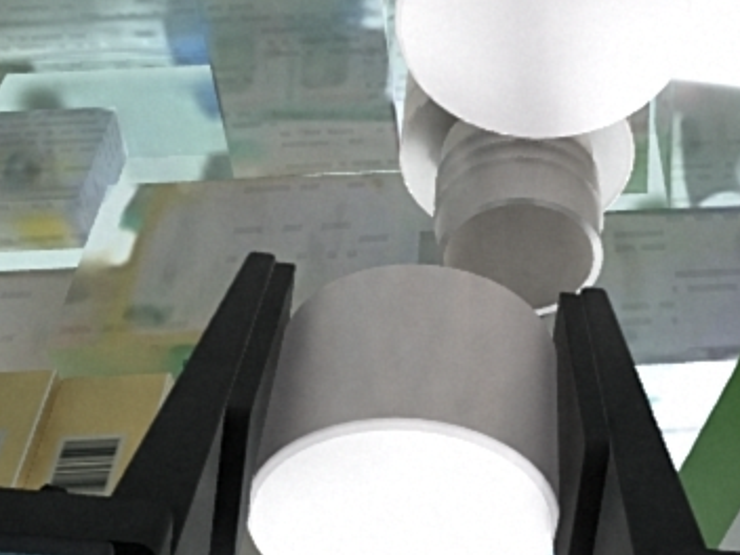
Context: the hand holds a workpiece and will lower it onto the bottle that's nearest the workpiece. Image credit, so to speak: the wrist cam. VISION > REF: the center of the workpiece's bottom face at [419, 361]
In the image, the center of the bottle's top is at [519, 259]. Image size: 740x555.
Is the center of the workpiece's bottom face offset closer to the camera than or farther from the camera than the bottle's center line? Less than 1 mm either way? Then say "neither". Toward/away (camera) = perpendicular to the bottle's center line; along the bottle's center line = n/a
Farther

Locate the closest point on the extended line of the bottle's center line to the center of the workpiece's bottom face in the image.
[520, 341]

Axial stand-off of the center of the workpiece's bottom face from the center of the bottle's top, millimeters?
16.0 mm

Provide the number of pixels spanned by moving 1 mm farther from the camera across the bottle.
4.6

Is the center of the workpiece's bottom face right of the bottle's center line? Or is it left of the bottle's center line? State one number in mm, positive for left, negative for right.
14.7

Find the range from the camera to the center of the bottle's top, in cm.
20.1 cm

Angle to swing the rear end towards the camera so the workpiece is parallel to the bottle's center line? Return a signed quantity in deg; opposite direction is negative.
-1

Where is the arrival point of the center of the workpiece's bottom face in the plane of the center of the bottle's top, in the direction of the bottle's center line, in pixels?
[424, 279]

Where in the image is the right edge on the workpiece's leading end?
[556, 365]
